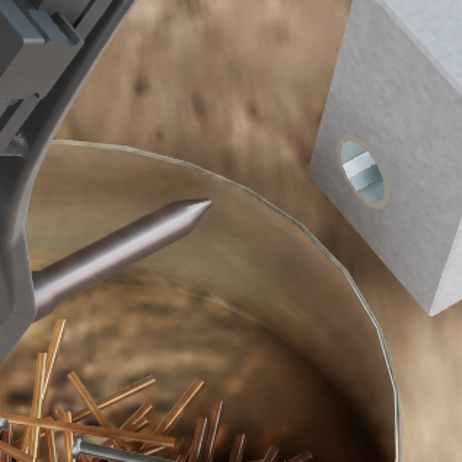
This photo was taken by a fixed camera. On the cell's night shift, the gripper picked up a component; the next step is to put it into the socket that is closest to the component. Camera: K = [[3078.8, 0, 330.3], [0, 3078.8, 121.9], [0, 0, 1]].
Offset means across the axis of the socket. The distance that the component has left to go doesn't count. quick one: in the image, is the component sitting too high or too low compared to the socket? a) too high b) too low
a
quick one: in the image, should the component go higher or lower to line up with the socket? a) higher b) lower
b
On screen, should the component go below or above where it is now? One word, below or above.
below
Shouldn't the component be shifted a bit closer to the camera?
No
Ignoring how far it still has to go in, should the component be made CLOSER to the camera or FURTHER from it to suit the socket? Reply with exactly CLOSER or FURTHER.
FURTHER
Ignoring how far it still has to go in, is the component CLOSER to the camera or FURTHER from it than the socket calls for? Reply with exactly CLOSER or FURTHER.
CLOSER
